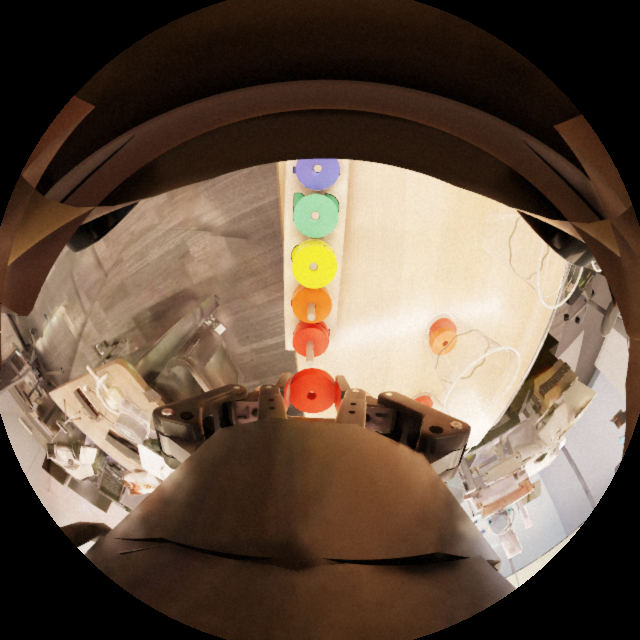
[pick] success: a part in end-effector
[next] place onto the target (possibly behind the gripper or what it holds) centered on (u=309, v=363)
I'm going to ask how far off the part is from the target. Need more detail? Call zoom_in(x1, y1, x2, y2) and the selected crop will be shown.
zoom_in(280, 310, 380, 410)
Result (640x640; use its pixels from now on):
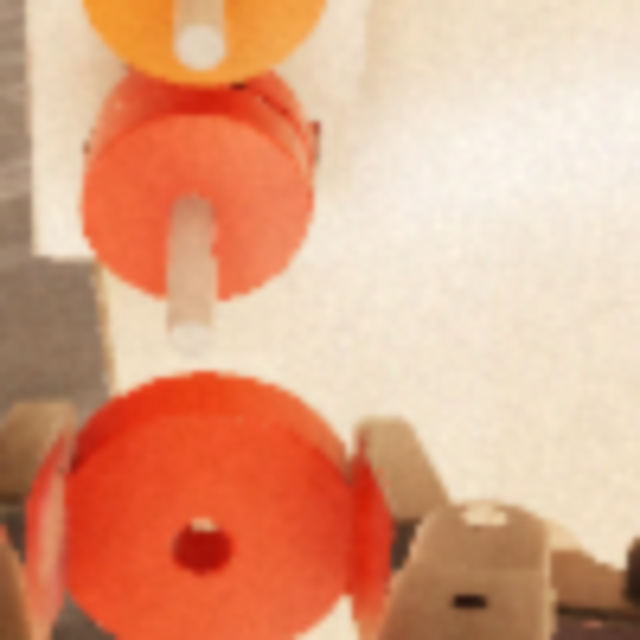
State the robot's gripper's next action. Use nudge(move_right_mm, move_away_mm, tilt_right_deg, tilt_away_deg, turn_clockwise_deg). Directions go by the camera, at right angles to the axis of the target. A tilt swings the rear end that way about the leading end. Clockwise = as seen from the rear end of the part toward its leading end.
nudge(-2.2, 0.5, 1, 12, 0)
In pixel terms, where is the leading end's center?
(208, 497)
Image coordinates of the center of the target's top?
(190, 341)
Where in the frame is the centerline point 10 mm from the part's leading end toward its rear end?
(207, 544)
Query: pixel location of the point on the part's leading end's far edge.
(208, 613)
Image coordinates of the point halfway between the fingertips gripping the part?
(208, 489)
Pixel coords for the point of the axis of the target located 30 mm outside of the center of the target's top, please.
(190, 494)
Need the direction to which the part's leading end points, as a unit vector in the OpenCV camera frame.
[-0.01, -0.29, 0.96]
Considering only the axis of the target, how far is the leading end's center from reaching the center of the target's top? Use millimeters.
31.0 mm
